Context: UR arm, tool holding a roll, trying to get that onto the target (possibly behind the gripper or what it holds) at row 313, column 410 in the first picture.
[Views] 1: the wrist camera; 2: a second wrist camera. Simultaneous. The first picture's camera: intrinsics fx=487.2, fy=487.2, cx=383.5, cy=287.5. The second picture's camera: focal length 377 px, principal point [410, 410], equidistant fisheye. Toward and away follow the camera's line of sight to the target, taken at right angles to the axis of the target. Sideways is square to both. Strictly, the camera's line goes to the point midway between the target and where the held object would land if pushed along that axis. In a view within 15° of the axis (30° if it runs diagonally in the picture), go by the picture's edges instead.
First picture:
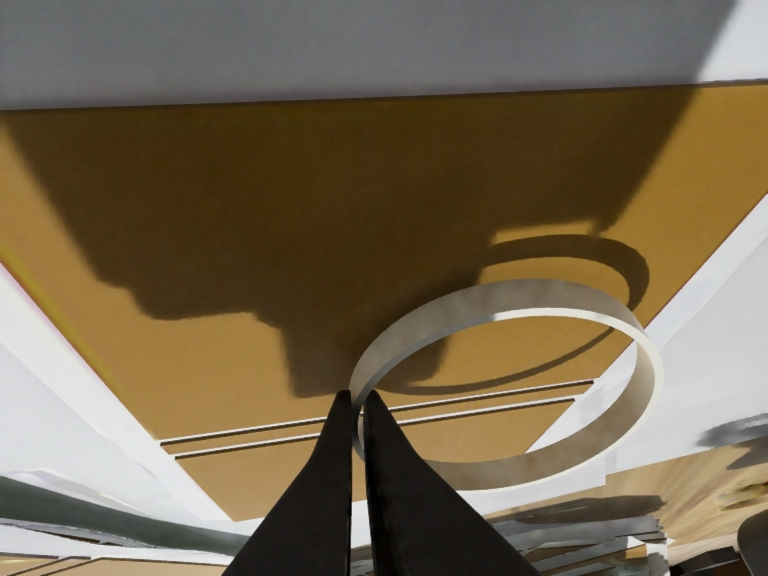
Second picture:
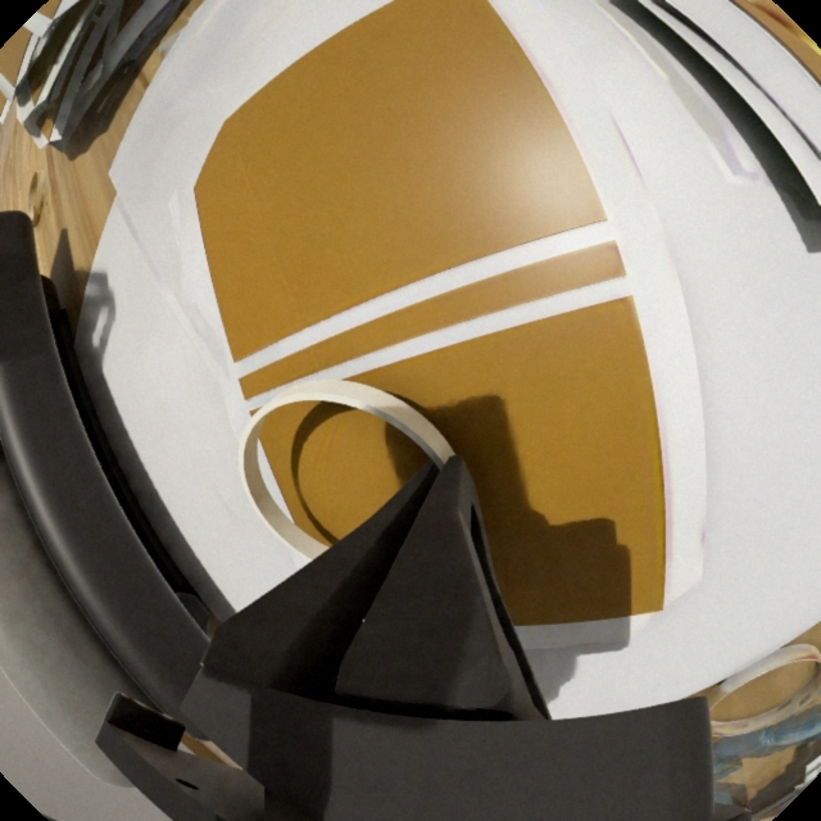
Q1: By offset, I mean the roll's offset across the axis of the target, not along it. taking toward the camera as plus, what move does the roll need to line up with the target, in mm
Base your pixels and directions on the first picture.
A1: +28.4 mm
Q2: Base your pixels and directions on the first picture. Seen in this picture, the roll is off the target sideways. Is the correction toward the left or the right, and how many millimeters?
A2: Toward the left, 15.7 mm
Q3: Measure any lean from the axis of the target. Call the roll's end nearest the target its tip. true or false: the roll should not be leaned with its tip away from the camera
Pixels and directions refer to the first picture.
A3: true
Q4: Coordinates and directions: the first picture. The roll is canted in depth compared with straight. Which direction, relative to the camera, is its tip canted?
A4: Away from the camera
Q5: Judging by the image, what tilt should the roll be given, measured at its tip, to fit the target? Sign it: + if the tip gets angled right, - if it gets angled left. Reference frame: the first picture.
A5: -2°
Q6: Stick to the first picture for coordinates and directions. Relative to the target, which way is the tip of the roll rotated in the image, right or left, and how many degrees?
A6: Right, 2 degrees
